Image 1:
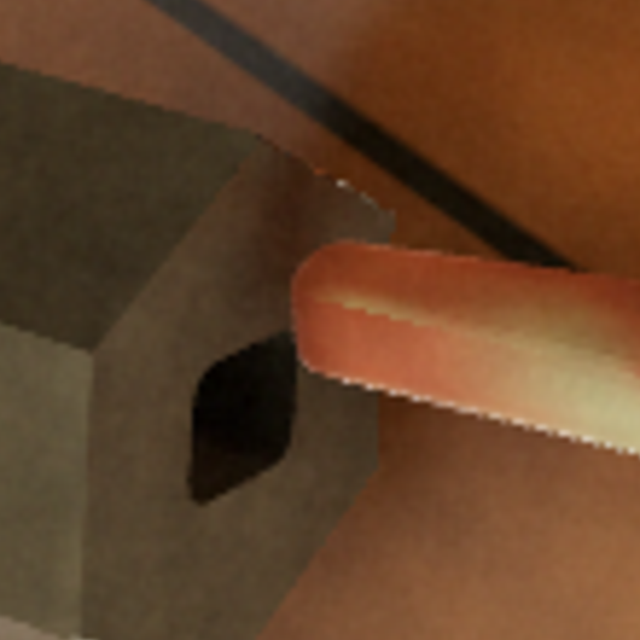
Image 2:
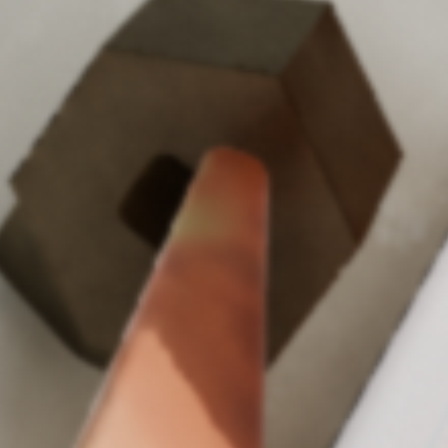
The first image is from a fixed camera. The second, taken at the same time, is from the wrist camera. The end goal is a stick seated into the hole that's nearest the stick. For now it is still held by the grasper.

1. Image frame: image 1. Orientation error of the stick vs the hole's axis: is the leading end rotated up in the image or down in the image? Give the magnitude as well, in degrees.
6° down

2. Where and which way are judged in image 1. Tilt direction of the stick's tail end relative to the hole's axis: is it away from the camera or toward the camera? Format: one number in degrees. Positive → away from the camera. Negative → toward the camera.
7

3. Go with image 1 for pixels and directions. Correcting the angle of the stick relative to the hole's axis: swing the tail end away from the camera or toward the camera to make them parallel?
Toward

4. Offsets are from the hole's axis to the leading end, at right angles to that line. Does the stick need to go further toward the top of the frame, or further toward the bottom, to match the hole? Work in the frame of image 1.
Further toward the bottom

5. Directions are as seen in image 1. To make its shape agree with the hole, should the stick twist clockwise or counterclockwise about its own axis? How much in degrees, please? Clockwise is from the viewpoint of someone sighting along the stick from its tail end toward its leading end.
15° clockwise

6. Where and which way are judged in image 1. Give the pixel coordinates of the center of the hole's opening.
(244, 416)

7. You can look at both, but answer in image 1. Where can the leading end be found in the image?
(302, 302)

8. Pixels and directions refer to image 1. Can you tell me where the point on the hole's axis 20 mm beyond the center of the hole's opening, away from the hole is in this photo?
(530, 509)

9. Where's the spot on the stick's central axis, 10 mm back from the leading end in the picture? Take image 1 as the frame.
(457, 331)

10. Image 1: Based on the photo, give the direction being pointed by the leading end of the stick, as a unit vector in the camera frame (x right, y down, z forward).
[-0.94, -0.15, 0.32]

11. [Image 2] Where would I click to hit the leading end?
(230, 178)

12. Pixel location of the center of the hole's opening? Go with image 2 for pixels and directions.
(179, 214)

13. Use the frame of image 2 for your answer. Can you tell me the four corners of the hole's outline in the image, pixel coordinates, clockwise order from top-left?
(159, 145), (249, 214), (198, 283), (110, 214)

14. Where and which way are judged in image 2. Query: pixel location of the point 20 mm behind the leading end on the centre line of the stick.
(209, 277)

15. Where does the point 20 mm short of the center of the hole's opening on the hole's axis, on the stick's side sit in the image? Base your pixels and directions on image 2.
(119, 300)

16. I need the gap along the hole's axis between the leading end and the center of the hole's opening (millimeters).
2.3

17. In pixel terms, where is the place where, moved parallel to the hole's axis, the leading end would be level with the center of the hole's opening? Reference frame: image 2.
(236, 169)

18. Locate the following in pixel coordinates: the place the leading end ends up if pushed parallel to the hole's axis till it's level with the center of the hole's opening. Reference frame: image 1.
(270, 292)

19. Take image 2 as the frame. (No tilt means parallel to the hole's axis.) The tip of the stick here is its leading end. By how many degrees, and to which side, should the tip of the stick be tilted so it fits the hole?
8° to the right

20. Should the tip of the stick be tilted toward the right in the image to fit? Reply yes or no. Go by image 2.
yes
